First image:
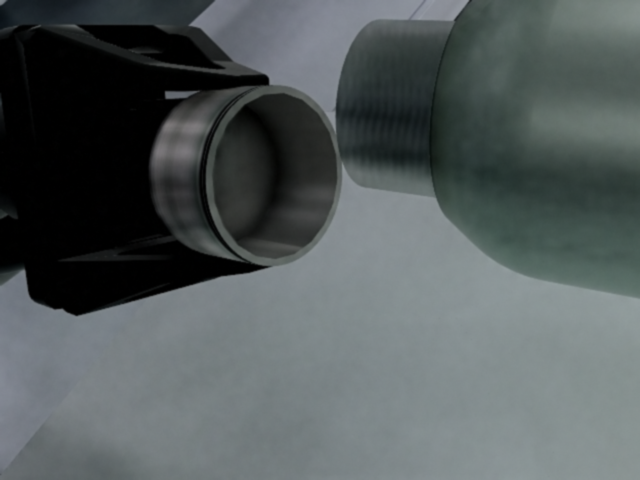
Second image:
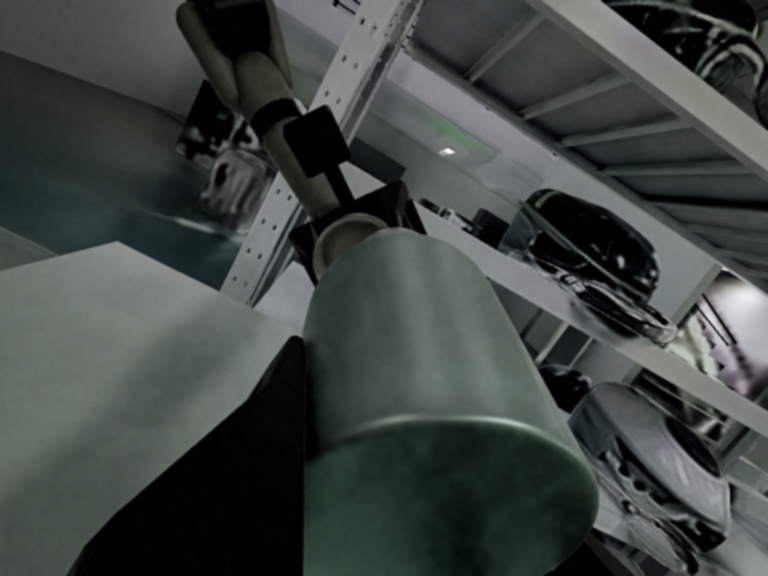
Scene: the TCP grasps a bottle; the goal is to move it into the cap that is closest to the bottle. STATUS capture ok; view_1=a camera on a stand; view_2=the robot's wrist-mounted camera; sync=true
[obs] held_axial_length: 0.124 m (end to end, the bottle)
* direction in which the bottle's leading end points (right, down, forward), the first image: [-0.85, -0.16, 0.49]
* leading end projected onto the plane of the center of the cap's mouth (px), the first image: (289, 106)
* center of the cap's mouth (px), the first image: (279, 176)
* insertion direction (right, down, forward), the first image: [-0.70, -0.11, 0.71]
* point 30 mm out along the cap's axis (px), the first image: (356, 183)
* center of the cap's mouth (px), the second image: (357, 261)
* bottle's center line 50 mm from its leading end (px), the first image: (578, 122)
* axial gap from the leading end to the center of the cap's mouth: 33 mm
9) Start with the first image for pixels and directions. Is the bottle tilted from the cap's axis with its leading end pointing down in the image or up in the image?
up
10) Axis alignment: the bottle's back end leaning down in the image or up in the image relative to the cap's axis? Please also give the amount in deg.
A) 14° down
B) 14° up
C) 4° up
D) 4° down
D
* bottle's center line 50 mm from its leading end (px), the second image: (402, 328)
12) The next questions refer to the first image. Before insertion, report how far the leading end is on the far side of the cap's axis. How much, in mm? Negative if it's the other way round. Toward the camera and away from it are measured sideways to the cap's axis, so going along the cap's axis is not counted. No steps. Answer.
3
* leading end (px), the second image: (395, 267)
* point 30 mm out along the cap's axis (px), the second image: (354, 272)
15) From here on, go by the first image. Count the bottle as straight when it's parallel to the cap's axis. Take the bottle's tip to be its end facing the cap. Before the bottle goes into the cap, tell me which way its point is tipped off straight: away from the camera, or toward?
Toward
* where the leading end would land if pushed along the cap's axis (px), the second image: (392, 256)
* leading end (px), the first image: (377, 105)
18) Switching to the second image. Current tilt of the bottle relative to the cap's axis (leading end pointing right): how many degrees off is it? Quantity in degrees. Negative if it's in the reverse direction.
-1
